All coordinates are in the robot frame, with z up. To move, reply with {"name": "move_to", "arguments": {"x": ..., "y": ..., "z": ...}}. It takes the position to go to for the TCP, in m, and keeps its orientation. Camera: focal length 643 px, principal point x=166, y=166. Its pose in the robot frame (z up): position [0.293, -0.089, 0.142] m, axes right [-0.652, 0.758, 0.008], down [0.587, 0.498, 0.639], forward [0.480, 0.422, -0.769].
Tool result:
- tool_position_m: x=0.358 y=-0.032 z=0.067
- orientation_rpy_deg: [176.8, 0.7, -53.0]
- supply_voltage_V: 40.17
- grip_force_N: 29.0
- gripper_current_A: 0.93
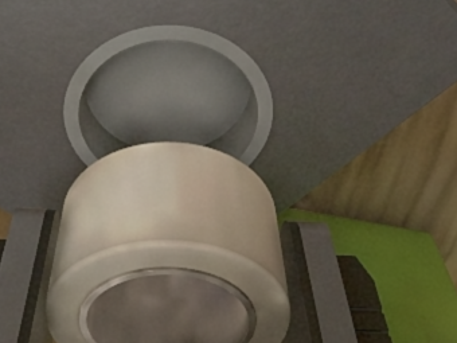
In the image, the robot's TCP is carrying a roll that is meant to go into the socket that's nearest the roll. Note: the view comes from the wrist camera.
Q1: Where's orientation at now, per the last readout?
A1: [176.8, 0.7, -53.0]
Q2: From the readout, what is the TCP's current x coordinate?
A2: 0.358 m
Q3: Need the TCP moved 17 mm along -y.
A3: {"name": "move_to", "arguments": {"x": 0.358, "y": -0.049, "z": 0.067}}
